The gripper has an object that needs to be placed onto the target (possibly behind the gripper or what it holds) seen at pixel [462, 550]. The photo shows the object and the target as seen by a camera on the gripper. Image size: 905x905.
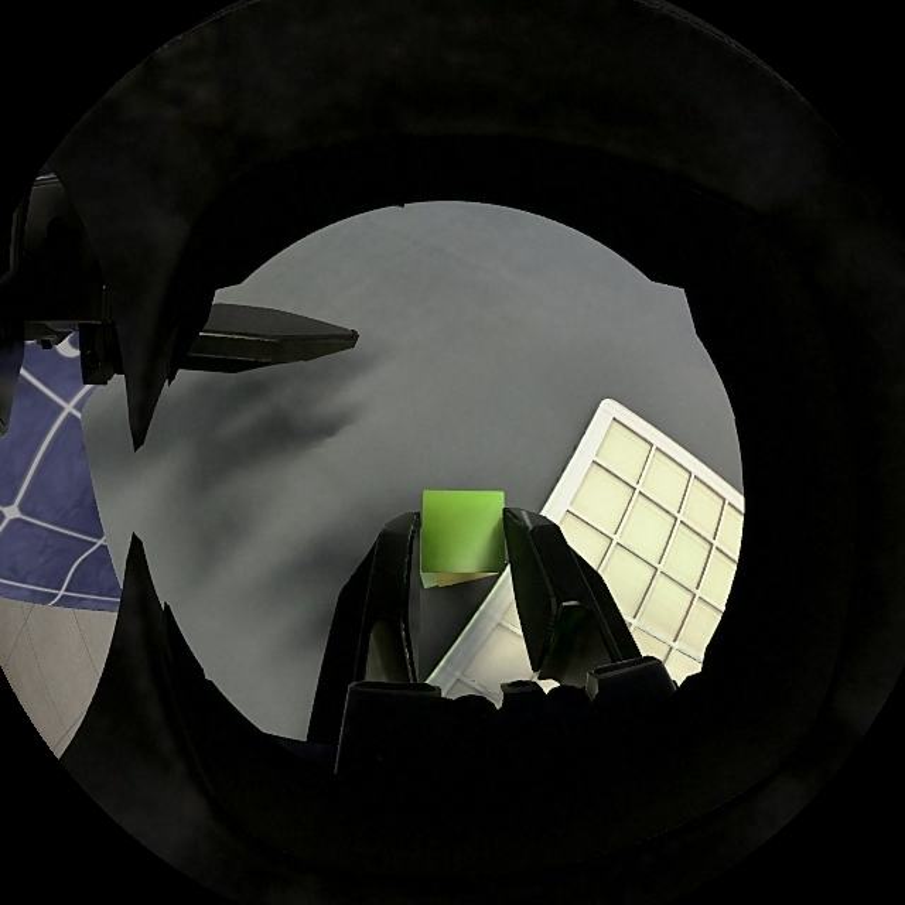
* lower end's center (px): (463, 532)

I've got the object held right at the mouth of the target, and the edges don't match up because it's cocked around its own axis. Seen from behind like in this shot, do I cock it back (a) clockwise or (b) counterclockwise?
b

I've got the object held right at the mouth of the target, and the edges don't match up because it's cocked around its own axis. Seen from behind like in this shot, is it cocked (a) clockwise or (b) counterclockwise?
a

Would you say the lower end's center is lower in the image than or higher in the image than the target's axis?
higher

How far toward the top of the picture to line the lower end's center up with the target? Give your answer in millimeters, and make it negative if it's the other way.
-2.4

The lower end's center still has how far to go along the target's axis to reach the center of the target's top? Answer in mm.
Hard to tell from nearly end-on: roughly 28 to 44 mm. A side view would help.
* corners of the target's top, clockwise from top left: (425, 527), (485, 514), (499, 573), (438, 587)

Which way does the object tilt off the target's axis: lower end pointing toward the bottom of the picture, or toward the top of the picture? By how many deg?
Hard to tell from this view: somewhere between 37° up and 7° down. A closer look or another angle would help.
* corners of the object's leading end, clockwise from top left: (423, 491), (502, 493), (504, 572), (421, 572)
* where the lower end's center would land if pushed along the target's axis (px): (458, 545)

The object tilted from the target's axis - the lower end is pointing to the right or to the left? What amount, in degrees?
Can't tell exactly from this view: somewhere between 35° left and 9° right. I'd look again from closer, or from another side.

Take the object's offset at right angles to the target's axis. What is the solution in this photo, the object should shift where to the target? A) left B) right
B

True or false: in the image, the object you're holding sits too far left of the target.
True
